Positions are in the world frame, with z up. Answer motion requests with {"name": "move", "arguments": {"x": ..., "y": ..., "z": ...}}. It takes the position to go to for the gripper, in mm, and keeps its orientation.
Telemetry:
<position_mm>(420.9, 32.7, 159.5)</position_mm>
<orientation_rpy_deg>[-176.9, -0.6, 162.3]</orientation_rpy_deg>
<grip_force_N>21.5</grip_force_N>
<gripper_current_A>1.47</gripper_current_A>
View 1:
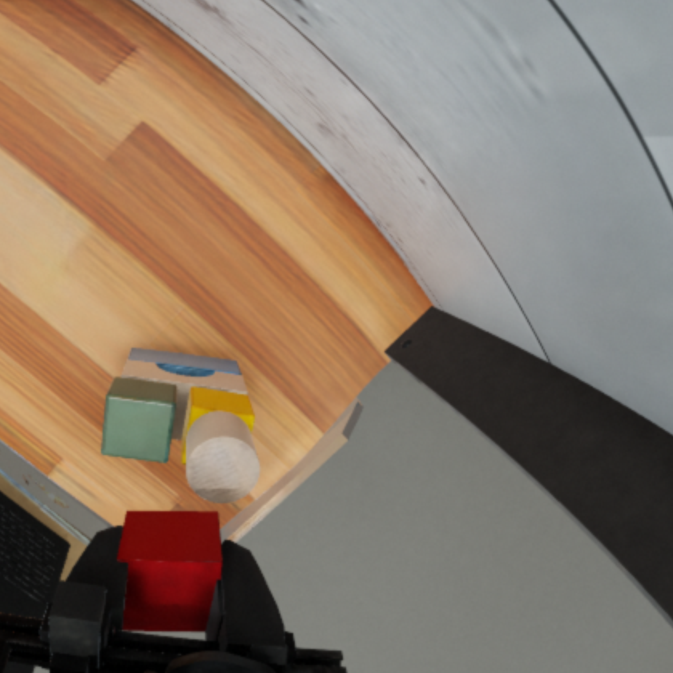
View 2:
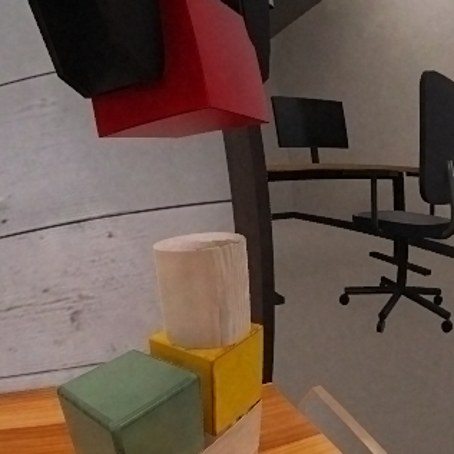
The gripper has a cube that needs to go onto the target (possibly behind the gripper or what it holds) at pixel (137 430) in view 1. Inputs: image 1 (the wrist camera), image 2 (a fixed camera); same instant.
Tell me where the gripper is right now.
(420.9, 32.7, 159.5)
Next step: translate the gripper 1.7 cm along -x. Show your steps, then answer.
Now at (420.9, 32.7, 159.5)
Move by (-17.0, 0.0, 0.0)
x: 420.9 - 17.0 = 403.9
y: 32.7 + 0.0 = 32.7
z: 159.5 + 0.0 = 159.5
Answer: {"name": "move", "arguments": {"x": 403.9, "y": 32.7, "z": 159.5}}
